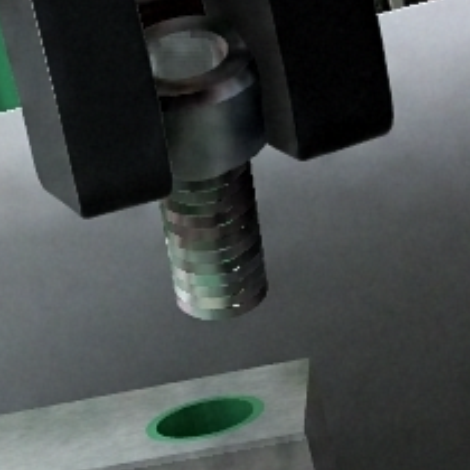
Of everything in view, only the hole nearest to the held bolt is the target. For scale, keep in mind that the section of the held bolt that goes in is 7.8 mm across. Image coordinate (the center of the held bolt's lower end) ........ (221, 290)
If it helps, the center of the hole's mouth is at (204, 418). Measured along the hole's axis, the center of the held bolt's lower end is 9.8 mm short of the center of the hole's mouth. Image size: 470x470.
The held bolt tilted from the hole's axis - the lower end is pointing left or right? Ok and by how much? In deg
left, 3 degrees
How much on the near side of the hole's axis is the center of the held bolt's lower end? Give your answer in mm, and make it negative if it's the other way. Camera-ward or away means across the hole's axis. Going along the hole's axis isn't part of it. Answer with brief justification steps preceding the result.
Lower end at (221, 290), hole at (204, 418)
Gap along the axis ≈ 9.8 mm
Pushed straight in, it lands at (246, 395)
Its miss has a component of 13.0 px to the far side
Scale that way ≈ 3.76 px/mm
Offset = 13.0 / 3.76 = 3.5 mm
So: -3.5
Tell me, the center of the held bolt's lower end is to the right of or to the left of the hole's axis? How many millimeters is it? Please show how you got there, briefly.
Lower end at (221, 290), hole at (204, 418)
Gap along the axis ≈ 9.8 mm
Pushed straight in, it lands at (246, 395)
Its miss has a component of 46.0 px right
Scale that way ≈ 11.71 px/mm
Offset = 46.0 / 11.71 = 3.9 mm
So: right, 3.9 mm
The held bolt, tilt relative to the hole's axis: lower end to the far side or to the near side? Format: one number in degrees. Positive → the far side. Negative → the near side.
23
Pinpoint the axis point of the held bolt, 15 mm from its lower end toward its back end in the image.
(199, 149)
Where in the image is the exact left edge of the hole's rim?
(155, 429)
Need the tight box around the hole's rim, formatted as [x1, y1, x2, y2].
[155, 398, 254, 438]
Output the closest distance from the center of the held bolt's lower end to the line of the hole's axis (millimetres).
5.2 mm
